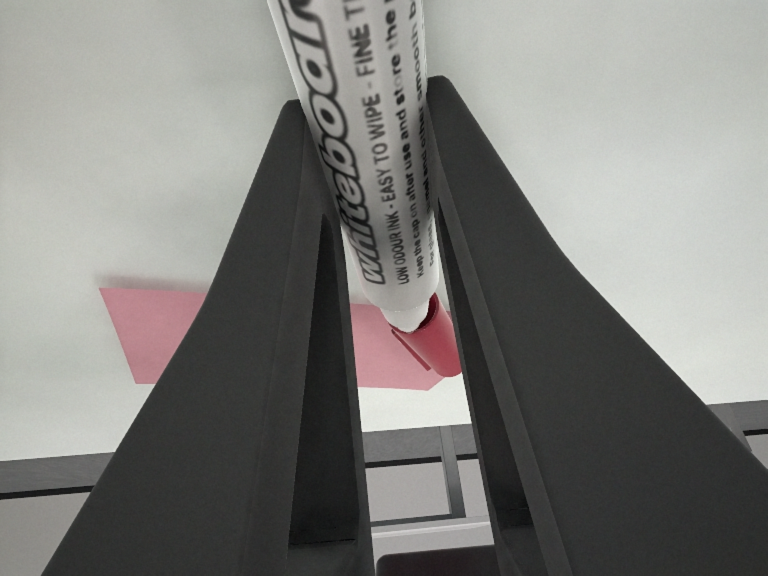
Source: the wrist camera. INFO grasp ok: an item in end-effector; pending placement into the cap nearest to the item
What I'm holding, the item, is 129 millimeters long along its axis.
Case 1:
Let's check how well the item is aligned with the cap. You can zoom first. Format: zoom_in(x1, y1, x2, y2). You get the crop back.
zoom_in(300, 260, 500, 460)
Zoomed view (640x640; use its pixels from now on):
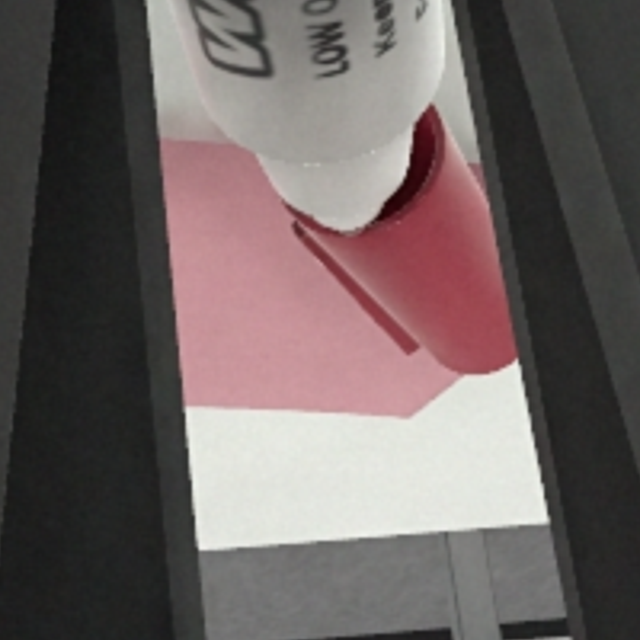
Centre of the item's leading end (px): (352, 231)
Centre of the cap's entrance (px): (356, 151)
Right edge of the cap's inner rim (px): (434, 138)
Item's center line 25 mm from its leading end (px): (319, 59)
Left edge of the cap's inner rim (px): (280, 164)
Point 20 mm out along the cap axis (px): (273, 40)
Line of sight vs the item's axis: 27.2°
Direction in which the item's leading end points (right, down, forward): [0.13, 0.53, 0.83]
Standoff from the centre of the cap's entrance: 4.5 mm
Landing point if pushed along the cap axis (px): (369, 251)
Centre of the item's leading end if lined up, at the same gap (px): (339, 129)
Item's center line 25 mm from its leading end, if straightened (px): (234, 91)
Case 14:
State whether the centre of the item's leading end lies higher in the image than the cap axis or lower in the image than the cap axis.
Lower
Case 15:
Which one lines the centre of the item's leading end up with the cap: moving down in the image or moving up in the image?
Up
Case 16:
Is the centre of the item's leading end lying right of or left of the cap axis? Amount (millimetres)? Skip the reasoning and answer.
Right, 0.8 mm
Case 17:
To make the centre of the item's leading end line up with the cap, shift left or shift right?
Left
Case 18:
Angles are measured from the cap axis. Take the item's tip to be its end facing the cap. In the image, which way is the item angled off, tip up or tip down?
Tip down
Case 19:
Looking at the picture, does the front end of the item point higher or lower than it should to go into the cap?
lower
